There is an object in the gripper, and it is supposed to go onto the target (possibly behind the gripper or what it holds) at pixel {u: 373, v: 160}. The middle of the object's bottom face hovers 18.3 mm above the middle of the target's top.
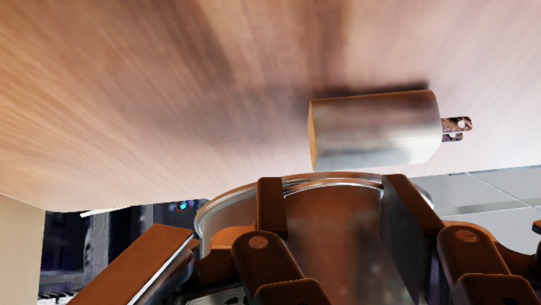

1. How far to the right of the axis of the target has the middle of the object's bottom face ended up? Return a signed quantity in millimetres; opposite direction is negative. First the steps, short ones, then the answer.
Leading end at [312, 217], target at [373, 160]
Gap along the axis ≈ 18.3 mm
Pushed straight on, it lands at [307, 174]
Its miss has a component of 67.4 px to the left
Scale that way ≈ 2.45 px/mm
Offset = 67.4 / 2.45 = 27.5 mm
So: -27.5

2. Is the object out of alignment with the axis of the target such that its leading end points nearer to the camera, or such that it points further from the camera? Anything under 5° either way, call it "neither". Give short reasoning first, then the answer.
If it were straight, the object would be seen about 81° from end-on
It's seen about 72° from end-on
Its back end leans 81 - 72 = 9° nearer to the camera, so its leading end points further from the camera
So: Further

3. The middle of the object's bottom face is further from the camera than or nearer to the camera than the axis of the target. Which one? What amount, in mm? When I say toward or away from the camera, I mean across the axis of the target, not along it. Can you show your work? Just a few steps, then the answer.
Leading end at [312, 217], target at [373, 160]
Gap along the axis ≈ 18.3 mm
Pushed straight on, it lands at [307, 174]
Its miss has a component of 6.1 px further from the camera
Scale that way ≈ 0.6 px/mm
Offset = 6.1 / 0.6 = 10.2 mm
So: Further, 10.2 mm
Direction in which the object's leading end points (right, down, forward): [-0.05, -0.86, 0.51]
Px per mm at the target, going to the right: 2.5
